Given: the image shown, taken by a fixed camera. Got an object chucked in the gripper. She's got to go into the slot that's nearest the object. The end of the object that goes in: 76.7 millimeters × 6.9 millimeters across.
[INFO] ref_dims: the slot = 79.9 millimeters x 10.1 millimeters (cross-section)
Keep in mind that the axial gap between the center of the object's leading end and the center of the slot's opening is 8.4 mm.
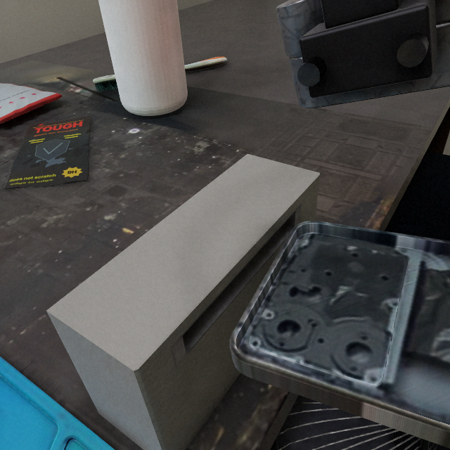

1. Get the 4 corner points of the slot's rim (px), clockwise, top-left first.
(295, 210), (294, 228), (186, 354), (182, 336)
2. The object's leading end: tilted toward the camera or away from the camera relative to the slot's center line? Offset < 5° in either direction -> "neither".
neither
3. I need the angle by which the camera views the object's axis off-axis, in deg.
70.8°
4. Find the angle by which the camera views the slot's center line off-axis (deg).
66.8°
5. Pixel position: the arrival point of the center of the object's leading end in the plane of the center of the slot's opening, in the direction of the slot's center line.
(248, 272)
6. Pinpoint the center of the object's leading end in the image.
(266, 280)
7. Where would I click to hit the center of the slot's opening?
(248, 272)
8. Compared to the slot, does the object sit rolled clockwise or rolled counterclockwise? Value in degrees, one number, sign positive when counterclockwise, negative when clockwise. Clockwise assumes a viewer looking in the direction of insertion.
0.4
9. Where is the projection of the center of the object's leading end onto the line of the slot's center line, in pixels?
(266, 280)
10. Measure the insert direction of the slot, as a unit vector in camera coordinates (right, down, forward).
[-0.82, -0.31, 0.48]
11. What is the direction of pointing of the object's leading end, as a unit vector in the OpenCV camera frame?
[-0.88, -0.16, 0.45]
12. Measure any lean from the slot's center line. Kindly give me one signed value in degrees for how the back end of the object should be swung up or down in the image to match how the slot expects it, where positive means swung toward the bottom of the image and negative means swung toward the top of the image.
+9.7°
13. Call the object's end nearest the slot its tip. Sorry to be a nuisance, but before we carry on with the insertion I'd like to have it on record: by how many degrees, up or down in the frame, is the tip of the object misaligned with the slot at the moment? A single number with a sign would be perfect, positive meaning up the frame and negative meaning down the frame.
-9.7°
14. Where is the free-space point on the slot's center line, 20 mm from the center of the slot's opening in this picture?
(294, 292)
